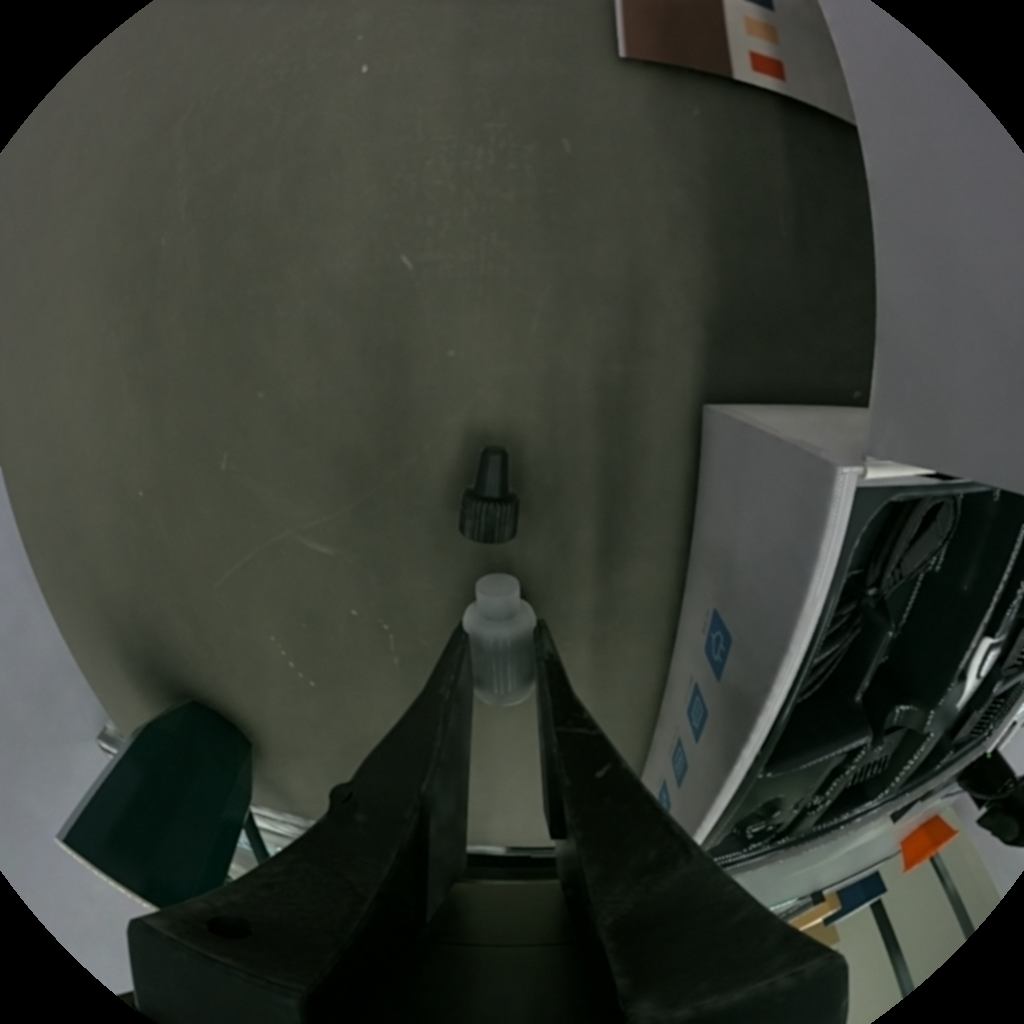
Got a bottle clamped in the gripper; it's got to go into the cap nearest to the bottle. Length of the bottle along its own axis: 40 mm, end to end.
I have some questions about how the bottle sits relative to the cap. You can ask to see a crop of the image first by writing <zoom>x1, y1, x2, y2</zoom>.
<zoom>370, 520, 630, 780</zoom>
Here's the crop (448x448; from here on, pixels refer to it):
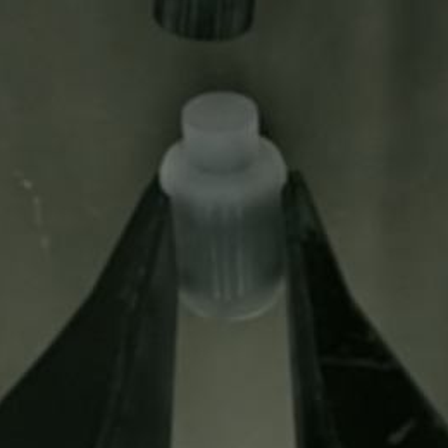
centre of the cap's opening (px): (202, 20)
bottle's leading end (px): (219, 111)
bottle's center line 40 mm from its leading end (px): (229, 285)
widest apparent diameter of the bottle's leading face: 75 px
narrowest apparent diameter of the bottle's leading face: 41 px
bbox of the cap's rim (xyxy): [162, 3, 242, 39]
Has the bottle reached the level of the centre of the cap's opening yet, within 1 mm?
no
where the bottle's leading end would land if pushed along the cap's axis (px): (227, 42)
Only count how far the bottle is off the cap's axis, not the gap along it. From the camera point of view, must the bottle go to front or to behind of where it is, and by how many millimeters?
To behind, 6.4 mm
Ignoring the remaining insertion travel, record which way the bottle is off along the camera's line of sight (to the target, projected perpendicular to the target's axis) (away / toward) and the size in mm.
Toward, 6.4 mm
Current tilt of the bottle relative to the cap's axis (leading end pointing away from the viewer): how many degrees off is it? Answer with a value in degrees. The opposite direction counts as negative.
0
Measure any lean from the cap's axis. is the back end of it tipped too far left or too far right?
right
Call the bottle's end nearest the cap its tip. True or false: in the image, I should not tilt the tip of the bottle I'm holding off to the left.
True
